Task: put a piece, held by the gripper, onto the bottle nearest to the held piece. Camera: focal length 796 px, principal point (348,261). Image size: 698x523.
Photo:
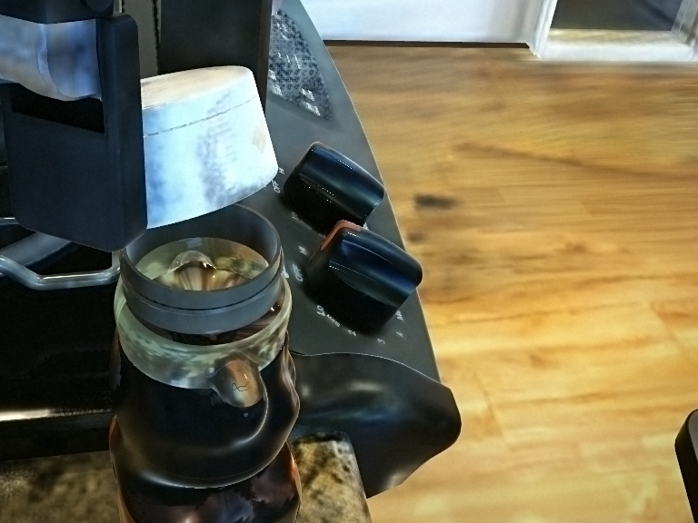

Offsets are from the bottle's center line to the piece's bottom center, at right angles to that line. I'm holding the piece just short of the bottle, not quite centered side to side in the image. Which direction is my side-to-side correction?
Rightward.
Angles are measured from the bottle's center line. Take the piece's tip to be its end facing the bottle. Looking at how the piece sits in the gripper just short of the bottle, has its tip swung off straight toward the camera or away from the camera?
Its tip has swung 19° toward the camera.
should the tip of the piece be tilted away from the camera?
yes
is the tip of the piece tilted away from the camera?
no
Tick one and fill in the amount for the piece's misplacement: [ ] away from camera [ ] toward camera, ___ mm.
Toward camera, 9.6 mm
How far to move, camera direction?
9.6 mm away from the camera.
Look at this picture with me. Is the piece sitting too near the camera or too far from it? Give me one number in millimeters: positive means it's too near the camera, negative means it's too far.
+9.6 mm
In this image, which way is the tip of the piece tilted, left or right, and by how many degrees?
Right, 13 degrees
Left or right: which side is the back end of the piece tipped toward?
Left
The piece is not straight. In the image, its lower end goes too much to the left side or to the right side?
right
